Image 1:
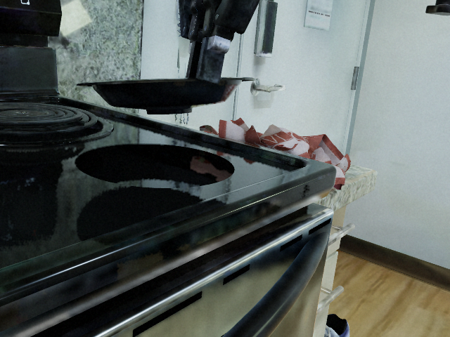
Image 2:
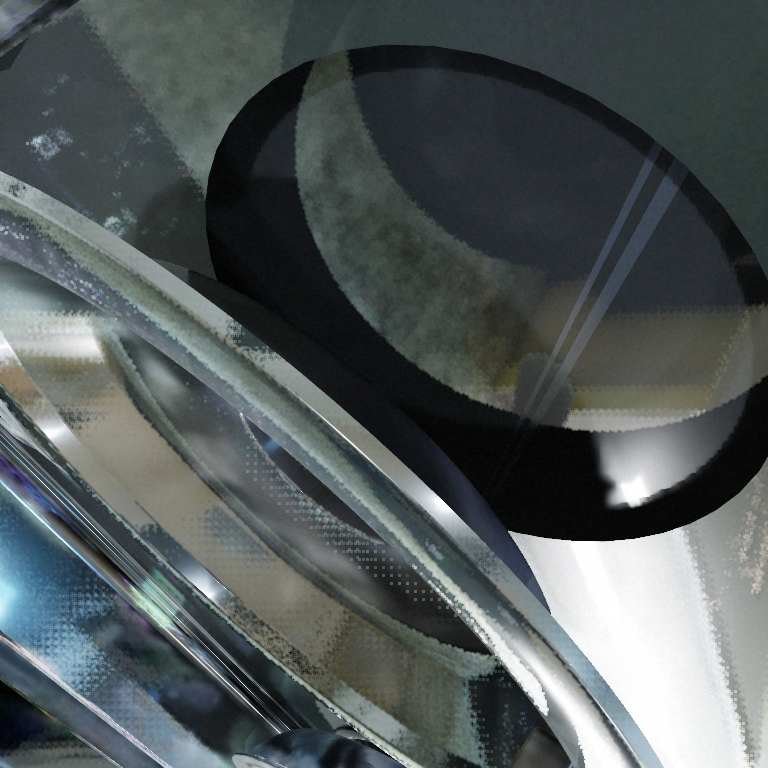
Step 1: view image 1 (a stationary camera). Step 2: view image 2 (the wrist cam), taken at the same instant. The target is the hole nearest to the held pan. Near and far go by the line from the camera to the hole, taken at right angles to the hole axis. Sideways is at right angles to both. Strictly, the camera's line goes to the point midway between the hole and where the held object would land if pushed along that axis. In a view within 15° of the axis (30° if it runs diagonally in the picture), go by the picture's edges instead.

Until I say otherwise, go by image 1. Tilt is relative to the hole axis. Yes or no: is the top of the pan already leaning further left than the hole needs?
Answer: yes
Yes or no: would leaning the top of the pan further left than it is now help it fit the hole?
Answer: no
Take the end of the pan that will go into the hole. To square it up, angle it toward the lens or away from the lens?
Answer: Away from the lens
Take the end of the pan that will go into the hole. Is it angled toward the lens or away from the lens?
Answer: Toward the lens
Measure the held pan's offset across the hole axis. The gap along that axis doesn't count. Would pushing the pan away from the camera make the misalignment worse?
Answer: Yes
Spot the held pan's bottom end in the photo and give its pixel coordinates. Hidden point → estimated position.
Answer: (169, 113)
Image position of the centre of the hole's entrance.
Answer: (156, 162)
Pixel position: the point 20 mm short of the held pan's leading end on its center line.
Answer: (168, 94)
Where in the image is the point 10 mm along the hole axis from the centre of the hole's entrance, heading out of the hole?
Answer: (157, 154)
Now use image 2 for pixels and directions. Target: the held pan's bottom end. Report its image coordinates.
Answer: (335, 453)
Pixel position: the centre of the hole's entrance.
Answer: (451, 349)
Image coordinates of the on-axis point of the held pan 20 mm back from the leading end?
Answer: (279, 517)
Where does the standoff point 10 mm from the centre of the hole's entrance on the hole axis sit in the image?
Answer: (436, 372)
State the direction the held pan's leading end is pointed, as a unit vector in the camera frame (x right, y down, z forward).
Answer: [0.59, -0.66, 0.46]
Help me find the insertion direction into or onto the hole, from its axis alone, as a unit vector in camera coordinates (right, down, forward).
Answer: [0.48, -0.67, 0.57]
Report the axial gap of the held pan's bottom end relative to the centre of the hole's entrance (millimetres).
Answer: 55
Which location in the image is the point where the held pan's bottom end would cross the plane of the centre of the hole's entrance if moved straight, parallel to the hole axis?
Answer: (437, 310)
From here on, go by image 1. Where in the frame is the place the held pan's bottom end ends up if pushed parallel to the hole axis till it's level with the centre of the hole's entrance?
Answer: (167, 161)
